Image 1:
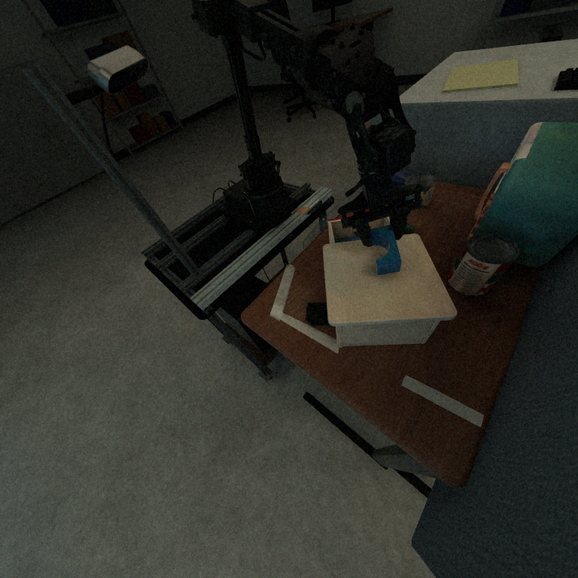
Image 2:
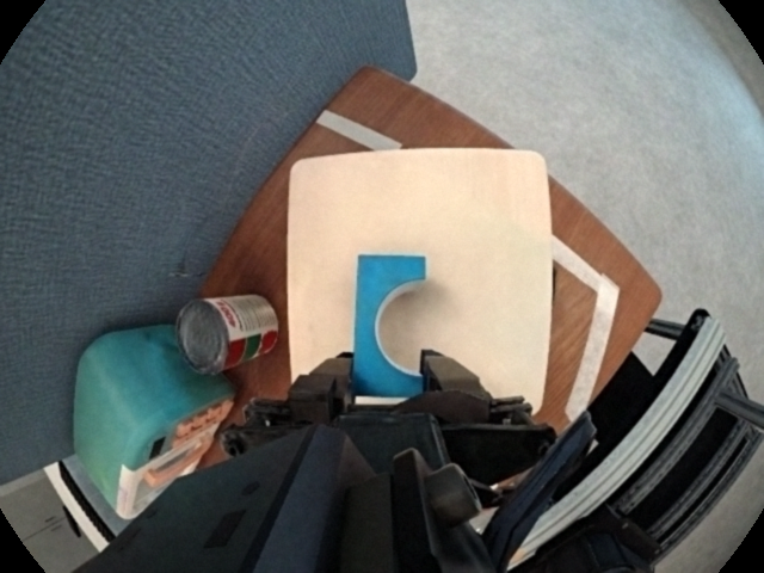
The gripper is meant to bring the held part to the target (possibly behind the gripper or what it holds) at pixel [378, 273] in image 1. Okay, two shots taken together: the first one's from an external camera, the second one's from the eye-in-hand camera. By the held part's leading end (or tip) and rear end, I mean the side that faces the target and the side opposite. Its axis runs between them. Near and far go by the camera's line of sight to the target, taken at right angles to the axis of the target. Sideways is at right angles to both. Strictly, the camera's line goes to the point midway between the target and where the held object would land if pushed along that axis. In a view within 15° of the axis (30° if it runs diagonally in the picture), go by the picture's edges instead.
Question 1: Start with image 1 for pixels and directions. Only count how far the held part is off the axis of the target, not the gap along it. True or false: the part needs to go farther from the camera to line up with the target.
False
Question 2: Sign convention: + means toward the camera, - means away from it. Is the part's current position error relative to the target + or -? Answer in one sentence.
The error is -.
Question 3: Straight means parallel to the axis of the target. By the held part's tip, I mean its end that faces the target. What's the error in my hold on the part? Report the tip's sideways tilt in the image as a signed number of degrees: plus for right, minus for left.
4.0°
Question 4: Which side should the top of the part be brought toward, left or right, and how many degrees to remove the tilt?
Right, 4.0°
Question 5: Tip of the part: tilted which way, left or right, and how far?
4.0° to the right
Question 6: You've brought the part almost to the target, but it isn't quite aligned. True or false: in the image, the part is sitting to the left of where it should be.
False
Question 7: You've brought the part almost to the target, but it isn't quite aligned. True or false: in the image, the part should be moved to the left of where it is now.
True
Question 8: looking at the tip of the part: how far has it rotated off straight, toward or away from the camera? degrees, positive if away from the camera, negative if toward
+14.7°
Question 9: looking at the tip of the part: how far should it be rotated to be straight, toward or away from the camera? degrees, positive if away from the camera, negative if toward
-14.7°
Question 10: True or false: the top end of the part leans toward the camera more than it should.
True
